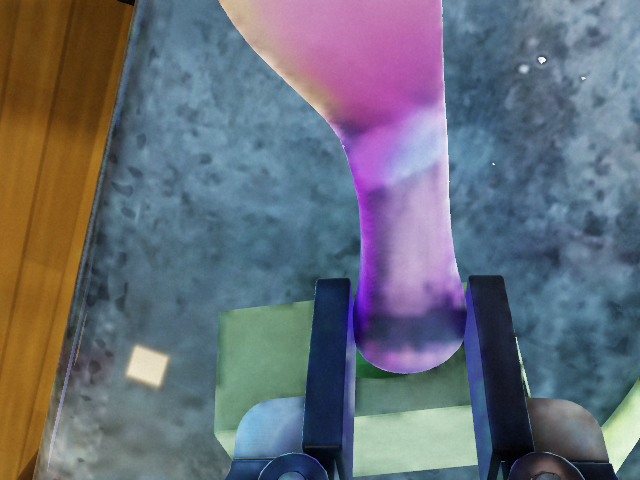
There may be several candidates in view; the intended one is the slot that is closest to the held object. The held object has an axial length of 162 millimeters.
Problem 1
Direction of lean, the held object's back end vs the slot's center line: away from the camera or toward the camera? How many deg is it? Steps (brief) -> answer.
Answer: If it were straight, the held object would be seen about 26° from end-on
It's seen about 19° from end-on
Its back end leans 26 - 19 = 7° toward the camera, so its leading end points away from the camera
Final answer: toward, 7°
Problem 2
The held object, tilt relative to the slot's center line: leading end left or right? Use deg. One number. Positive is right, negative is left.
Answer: 1
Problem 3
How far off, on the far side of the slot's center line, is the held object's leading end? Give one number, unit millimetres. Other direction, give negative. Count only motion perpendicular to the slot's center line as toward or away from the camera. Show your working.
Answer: Leading end at (413, 357), slot at (389, 352)
Gap along the axis ≈ 5.5 mm
Pushed straight in, it lands at (414, 367)
Its miss has a component of 17.1 px toward the camera
Scale that way ≈ 3.84 px/mm
Offset = 17.1 / 3.84 = 4.5 mm
Final answer: -4.5
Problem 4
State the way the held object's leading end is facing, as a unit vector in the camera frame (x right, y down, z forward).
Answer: [0.14, 0.48, 0.87]
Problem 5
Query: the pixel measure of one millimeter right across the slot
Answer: 4.2
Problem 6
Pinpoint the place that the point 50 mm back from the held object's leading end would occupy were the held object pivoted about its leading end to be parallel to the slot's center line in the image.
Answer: (406, 227)
